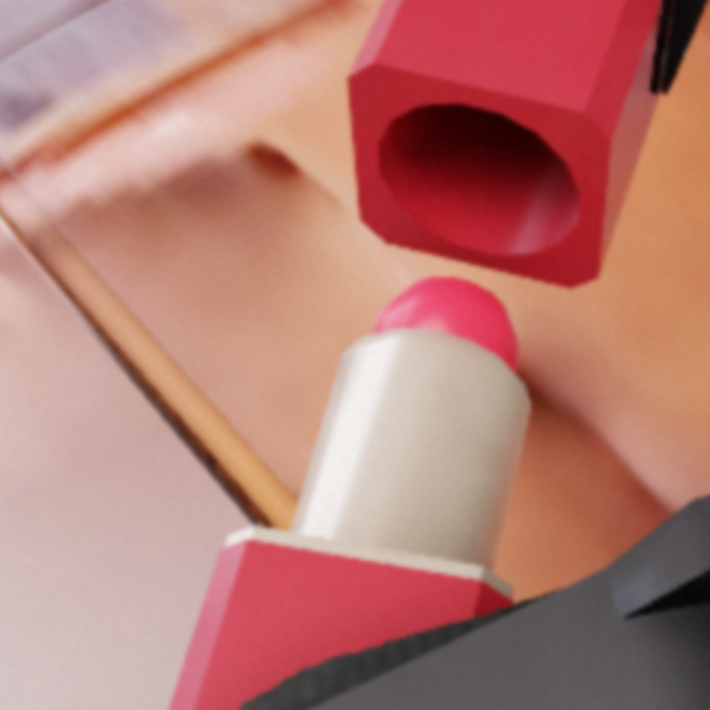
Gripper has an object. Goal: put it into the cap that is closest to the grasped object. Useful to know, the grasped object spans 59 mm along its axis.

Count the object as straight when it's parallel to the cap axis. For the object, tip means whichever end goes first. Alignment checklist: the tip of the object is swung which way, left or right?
left
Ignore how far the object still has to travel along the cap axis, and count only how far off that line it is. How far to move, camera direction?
9.1 mm toward the camera.
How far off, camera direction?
9.1 mm too far from the camera.
